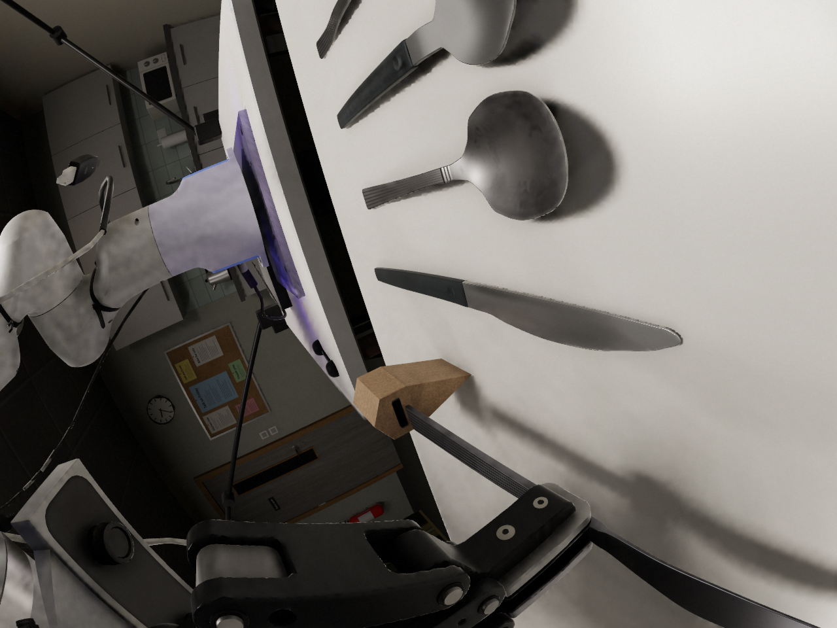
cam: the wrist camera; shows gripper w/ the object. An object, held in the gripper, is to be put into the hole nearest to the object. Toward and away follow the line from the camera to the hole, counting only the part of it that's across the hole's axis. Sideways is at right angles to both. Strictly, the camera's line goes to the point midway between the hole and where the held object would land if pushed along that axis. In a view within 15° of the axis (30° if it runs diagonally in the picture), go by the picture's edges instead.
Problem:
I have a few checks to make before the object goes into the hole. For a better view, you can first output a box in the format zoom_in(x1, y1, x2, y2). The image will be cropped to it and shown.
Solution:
zoom_in(380, 380, 480, 480)
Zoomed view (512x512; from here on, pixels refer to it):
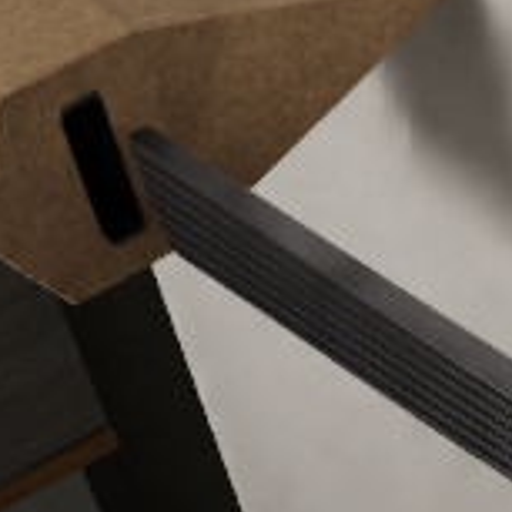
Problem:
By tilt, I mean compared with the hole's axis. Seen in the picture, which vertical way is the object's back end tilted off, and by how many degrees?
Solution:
Up, 4°
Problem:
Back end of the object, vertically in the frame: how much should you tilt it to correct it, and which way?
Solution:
4°, down
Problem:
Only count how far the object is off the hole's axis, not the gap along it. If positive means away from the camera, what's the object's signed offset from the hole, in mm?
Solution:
+3.3 mm
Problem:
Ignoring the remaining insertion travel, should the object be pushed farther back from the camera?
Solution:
No.
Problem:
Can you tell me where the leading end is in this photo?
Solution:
[155, 187]
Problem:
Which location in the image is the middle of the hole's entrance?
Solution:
[103, 171]
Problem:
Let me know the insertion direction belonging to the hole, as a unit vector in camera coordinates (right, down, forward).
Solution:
[-0.46, -0.18, 0.87]
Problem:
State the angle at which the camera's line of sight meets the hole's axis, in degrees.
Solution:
35°
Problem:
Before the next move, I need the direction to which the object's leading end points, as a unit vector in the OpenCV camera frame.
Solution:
[-0.51, -0.13, 0.85]
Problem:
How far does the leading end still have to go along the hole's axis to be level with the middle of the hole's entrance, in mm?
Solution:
3.9 mm
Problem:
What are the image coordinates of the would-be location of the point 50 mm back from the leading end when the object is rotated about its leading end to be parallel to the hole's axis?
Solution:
[426, 420]
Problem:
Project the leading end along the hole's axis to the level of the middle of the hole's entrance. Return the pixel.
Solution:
[138, 172]
